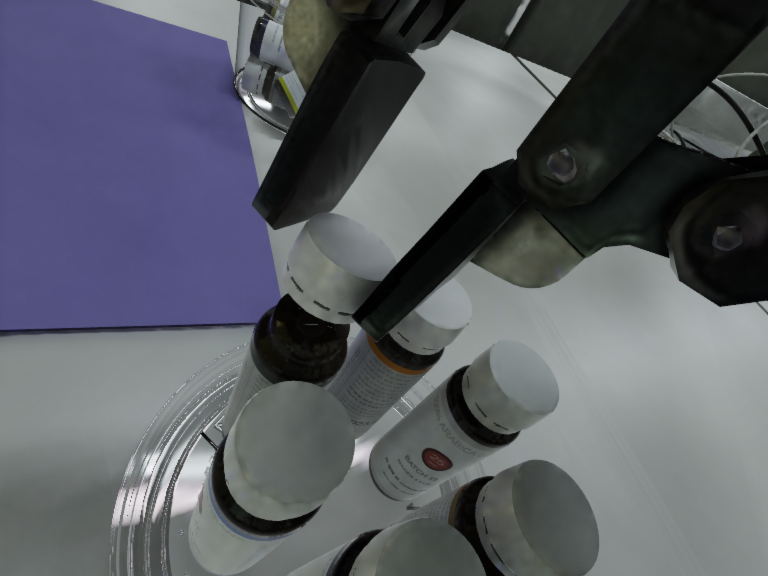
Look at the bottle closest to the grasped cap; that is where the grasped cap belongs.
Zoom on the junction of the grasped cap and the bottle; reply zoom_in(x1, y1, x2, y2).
zoom_in(240, 200, 440, 400)
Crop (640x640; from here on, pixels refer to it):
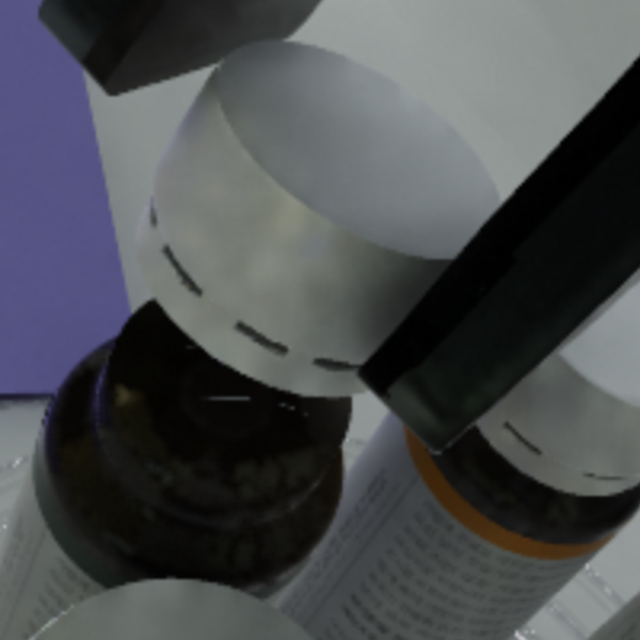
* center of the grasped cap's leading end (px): [275, 285]
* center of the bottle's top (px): [236, 381]
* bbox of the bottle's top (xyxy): [112, 283, 351, 488]
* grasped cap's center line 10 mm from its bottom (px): [342, 181]
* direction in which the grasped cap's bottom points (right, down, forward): [-0.51, 0.69, 0.51]
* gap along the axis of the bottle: 9.2 mm
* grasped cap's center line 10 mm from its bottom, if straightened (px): [322, 191]
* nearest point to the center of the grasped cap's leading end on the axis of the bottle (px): [274, 307]
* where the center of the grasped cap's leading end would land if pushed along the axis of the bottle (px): [237, 360]
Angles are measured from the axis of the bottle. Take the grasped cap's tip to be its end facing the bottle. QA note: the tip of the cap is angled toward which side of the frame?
Left
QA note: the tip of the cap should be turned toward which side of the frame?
Right
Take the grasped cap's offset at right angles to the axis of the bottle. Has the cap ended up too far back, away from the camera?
Yes
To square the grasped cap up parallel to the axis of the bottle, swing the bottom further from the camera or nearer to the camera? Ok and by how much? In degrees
further, 12 degrees
